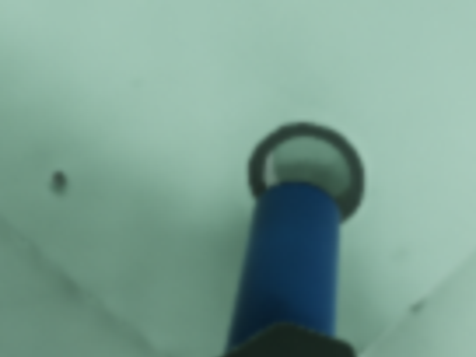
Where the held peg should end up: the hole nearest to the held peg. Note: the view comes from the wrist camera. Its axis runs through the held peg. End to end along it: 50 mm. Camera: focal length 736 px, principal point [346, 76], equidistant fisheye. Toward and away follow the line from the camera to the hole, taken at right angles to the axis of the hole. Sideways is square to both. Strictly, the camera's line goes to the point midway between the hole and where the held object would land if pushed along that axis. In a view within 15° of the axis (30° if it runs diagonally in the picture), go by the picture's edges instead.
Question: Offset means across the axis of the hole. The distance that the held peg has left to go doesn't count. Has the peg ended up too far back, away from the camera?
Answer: Yes
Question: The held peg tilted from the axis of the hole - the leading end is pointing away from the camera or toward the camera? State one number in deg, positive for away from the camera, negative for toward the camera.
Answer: -12
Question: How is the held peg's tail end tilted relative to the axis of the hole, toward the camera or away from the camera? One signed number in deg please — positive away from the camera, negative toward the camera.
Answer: 12
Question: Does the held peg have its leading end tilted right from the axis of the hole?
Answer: no
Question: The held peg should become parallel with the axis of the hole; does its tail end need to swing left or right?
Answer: left
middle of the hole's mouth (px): [306, 179]
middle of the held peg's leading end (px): [296, 215]
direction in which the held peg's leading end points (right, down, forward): [0.02, -0.46, 0.89]
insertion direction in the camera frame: [0.10, -0.22, 0.97]
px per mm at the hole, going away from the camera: 4.9
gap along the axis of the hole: 8.0 mm
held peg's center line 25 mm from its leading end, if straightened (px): [269, 281]
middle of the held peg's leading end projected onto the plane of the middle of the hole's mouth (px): [303, 198]
